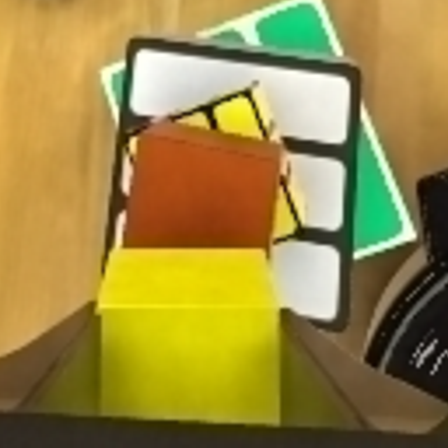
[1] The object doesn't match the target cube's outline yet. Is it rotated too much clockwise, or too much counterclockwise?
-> It's rotated too much counterclockwise.
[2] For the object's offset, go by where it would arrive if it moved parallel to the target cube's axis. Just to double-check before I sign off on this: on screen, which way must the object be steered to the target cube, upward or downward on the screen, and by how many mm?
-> Upward, 14.7 mm
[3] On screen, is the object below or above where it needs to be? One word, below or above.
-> below
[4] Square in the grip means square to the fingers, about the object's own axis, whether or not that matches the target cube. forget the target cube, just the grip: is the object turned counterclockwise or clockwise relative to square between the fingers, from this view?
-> counterclockwise
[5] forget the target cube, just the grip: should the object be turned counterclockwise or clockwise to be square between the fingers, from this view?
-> clockwise
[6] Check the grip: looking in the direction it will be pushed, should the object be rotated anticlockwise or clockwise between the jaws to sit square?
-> It should be rotated clockwise between the jaws.
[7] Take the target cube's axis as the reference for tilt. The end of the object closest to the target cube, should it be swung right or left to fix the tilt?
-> It should be swung right.
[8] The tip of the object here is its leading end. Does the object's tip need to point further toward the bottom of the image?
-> Yes
